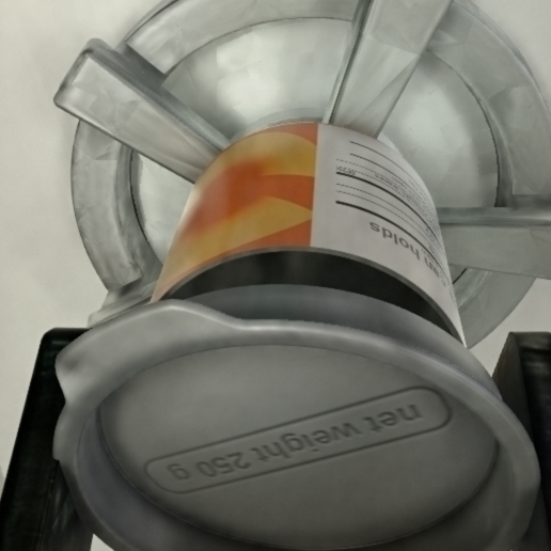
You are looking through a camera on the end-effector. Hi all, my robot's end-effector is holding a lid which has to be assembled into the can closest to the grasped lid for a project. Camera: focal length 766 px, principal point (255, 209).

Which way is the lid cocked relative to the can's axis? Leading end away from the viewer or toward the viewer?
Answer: Toward
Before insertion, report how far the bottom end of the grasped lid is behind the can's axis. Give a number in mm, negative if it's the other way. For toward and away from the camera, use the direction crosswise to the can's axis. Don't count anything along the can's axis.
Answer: -17
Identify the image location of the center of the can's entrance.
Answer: (298, 388)
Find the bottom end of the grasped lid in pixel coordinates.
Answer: (293, 436)
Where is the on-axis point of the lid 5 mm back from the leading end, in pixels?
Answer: (291, 466)
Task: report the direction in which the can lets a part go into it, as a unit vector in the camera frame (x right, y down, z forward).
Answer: [0.10, -0.49, 0.87]
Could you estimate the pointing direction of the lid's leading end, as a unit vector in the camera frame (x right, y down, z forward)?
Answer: [0.10, -0.60, 0.79]
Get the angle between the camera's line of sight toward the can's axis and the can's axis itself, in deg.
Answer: 42.3°
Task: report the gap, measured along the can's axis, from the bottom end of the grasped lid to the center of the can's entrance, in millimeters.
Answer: 29 mm
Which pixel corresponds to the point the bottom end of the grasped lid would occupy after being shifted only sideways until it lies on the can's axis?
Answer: (289, 516)
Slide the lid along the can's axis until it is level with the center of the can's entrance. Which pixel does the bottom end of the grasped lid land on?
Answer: (301, 315)
